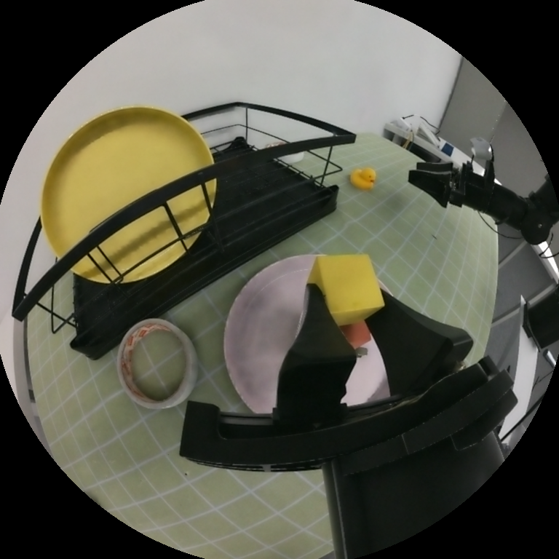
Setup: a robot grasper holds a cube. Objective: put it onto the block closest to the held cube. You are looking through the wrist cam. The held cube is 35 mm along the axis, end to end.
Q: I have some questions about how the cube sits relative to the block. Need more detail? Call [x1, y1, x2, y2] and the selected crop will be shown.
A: [270, 220, 420, 370]
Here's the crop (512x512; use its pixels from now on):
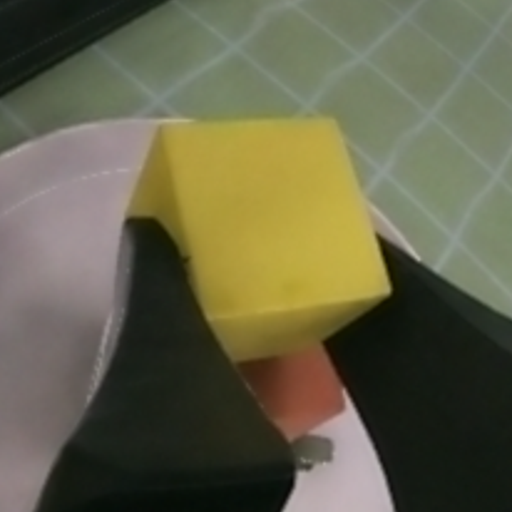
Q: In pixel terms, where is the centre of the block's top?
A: (261, 336)
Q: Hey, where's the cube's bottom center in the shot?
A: (217, 282)
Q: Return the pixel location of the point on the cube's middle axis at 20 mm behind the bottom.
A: (249, 242)
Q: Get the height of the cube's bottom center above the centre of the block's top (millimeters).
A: 4.6 mm
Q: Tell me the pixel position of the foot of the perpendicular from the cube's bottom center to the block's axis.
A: (268, 329)
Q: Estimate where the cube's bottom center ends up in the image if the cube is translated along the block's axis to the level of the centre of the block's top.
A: (210, 291)
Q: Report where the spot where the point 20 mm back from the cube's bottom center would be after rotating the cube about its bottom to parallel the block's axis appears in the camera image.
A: (247, 236)
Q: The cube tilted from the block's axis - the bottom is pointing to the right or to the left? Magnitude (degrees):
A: left, 1 degree
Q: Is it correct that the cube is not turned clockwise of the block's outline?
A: Yes
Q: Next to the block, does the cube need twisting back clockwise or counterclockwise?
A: clockwise
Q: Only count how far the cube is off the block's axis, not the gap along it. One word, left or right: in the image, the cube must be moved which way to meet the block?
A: right
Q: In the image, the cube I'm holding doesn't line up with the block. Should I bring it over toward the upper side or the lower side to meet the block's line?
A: lower
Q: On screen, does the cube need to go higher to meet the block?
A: No
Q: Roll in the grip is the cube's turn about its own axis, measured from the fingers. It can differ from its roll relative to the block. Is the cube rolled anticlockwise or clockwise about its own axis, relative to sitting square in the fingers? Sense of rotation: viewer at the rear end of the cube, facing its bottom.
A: anticlockwise
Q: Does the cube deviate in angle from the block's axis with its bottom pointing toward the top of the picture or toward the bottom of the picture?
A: up
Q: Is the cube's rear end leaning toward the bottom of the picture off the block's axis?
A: yes
